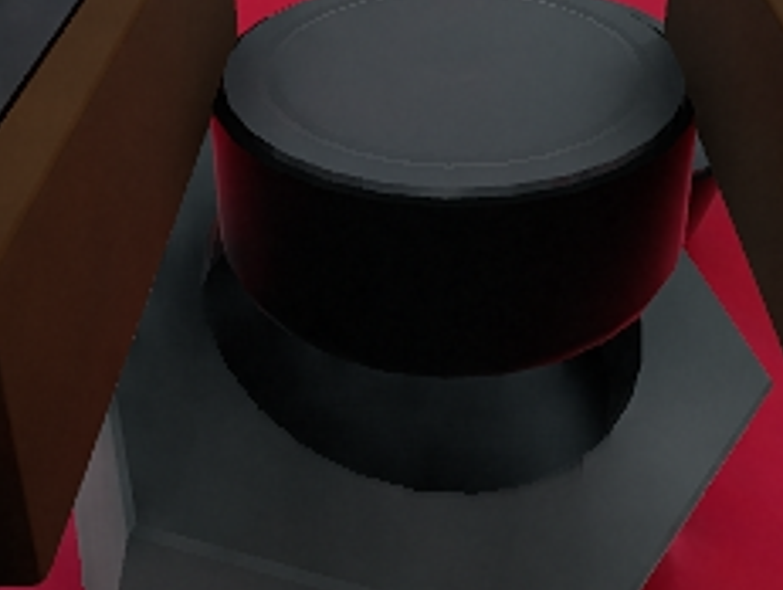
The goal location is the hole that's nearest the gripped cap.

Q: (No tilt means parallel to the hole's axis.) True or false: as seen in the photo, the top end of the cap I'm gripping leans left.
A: True
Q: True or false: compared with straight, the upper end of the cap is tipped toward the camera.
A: False
